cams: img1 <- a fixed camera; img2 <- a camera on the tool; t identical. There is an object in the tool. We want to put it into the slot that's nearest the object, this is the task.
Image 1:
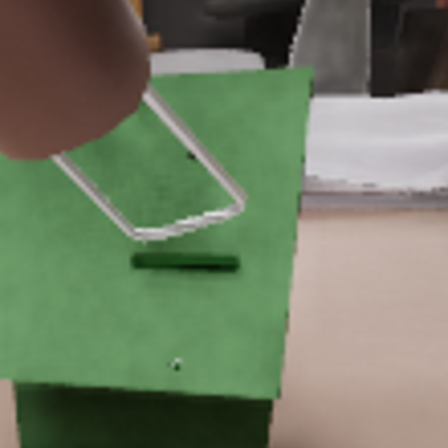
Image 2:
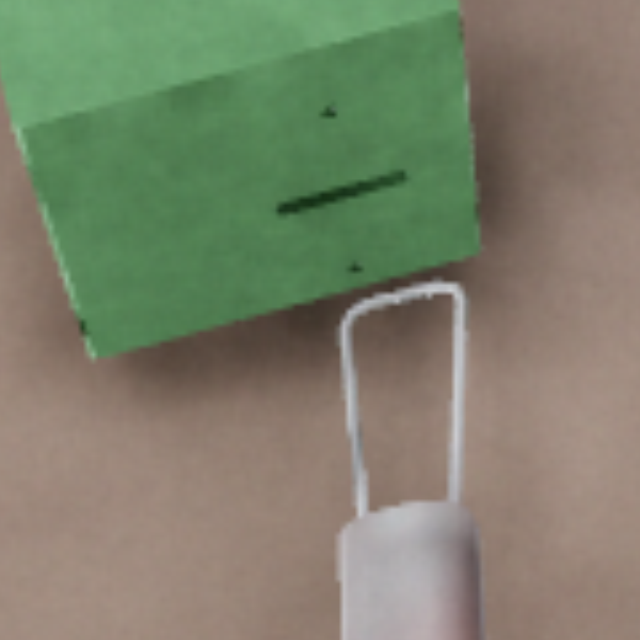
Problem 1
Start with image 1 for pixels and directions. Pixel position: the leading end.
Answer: (193, 225)

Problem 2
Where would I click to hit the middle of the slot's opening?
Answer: (184, 262)

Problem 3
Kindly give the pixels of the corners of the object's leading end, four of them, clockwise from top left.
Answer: (143, 236), (246, 205), (247, 214), (144, 244)

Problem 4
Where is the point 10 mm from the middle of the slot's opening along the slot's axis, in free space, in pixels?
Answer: (176, 250)

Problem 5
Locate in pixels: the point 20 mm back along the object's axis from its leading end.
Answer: (118, 145)

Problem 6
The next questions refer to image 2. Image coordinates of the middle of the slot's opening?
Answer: (343, 193)

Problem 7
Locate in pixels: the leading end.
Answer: (402, 291)

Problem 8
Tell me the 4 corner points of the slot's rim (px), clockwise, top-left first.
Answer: (274, 205), (409, 168), (411, 181), (276, 218)

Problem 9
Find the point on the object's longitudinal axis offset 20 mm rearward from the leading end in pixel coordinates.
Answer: (409, 458)

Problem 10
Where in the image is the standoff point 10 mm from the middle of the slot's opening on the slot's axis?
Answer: (370, 272)

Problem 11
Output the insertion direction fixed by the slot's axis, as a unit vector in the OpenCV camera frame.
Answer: [-0.26, -0.80, 0.54]

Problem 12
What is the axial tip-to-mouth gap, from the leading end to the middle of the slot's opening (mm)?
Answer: 14.4

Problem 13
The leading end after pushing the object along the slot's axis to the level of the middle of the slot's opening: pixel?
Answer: (362, 175)

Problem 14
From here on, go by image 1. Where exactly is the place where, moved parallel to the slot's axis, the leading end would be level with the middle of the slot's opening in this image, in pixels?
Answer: (202, 246)

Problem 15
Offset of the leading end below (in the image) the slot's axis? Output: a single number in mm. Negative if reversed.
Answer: -1.9

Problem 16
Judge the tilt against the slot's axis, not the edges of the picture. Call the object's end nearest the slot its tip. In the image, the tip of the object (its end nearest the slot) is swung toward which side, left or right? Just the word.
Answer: right

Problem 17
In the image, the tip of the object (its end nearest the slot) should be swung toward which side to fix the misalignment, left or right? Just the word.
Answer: left

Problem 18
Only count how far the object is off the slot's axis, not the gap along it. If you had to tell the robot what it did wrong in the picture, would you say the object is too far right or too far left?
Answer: I'd say it's too far right.

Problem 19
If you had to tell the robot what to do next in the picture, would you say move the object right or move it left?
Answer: I'd say move it left.

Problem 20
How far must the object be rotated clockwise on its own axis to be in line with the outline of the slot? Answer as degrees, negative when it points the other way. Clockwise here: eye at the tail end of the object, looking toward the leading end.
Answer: 14

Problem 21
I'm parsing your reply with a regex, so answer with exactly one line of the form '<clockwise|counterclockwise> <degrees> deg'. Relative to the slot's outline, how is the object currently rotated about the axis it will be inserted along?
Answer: counterclockwise 14 deg

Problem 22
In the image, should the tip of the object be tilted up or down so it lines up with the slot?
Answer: up

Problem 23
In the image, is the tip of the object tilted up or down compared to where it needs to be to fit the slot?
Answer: down

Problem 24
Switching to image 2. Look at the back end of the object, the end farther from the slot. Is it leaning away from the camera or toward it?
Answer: Toward it

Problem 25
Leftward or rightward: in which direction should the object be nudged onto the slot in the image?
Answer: Leftward

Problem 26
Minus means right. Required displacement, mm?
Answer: 2.3 mm
